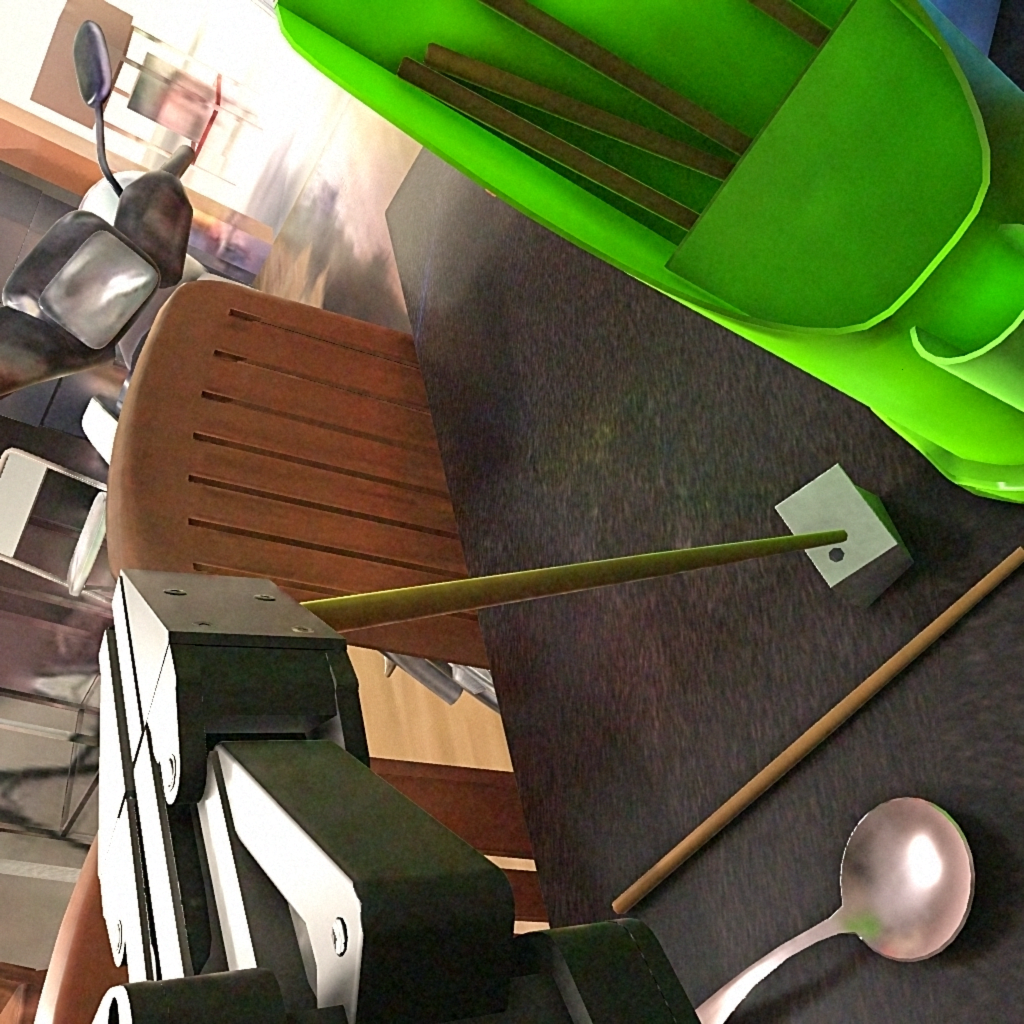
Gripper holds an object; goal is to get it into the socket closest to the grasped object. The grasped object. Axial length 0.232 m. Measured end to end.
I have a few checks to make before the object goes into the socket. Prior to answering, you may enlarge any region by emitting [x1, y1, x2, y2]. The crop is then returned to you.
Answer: [780, 470, 910, 600]
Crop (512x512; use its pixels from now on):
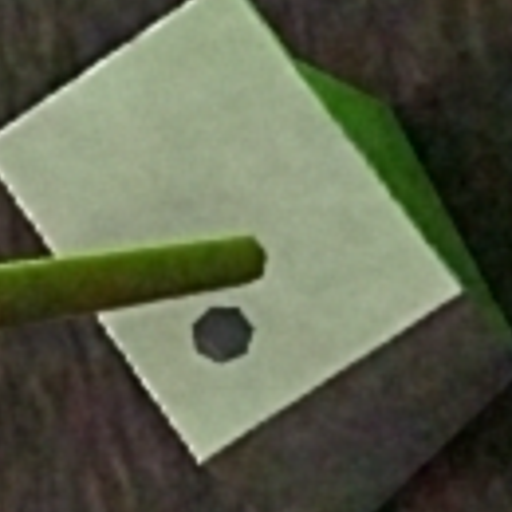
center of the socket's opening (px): (222, 334)
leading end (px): (243, 259)
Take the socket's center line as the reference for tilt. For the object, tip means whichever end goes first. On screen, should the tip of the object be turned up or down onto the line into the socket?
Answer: down
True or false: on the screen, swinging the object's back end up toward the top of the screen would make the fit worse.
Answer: False
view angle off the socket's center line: 16.4°
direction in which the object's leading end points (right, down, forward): [0.71, -0.06, 0.70]
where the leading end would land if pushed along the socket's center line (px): (297, 317)
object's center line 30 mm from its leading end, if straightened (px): (165, 177)
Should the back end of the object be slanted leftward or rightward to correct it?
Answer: It should be slanted rightward.
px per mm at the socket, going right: 11.2
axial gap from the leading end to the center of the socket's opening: 24.3 mm
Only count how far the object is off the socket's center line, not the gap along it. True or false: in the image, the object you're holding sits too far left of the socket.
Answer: False
